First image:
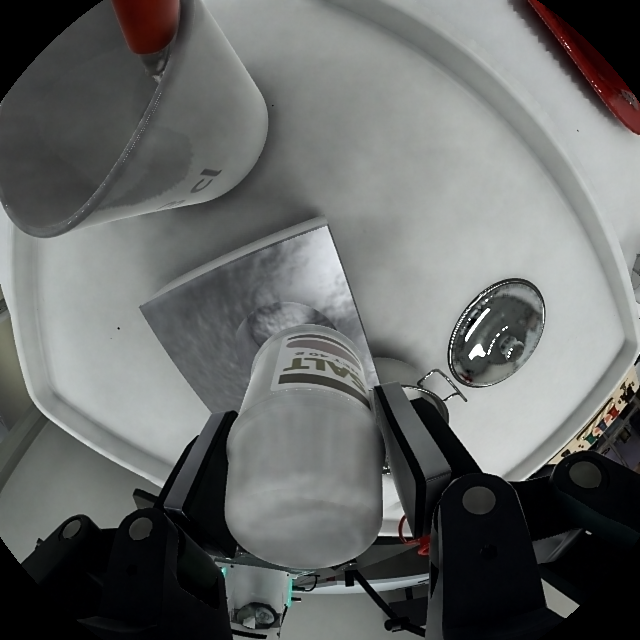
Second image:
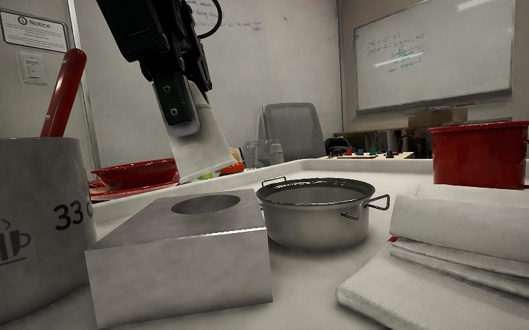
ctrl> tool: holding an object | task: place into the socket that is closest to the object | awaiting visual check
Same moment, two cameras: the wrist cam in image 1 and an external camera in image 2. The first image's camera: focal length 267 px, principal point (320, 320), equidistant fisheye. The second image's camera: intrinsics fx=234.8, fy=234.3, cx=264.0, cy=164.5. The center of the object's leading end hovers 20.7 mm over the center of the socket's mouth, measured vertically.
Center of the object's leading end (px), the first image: (309, 380)
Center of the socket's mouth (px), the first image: (287, 351)
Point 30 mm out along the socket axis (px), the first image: (280, 397)
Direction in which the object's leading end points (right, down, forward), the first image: [-0.01, -0.20, 0.98]
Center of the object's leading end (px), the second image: (209, 173)
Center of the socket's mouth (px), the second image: (206, 203)
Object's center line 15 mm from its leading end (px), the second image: (203, 155)
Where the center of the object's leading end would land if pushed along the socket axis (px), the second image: (212, 199)
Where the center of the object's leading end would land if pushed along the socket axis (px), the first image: (309, 351)
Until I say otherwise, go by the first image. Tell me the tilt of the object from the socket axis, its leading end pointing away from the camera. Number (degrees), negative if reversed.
16
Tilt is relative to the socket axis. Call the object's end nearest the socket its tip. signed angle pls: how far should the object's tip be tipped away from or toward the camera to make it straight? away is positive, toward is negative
-16°
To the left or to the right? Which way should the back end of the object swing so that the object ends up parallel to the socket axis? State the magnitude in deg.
2° right
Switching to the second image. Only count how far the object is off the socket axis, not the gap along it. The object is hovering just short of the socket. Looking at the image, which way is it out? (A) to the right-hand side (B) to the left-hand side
A
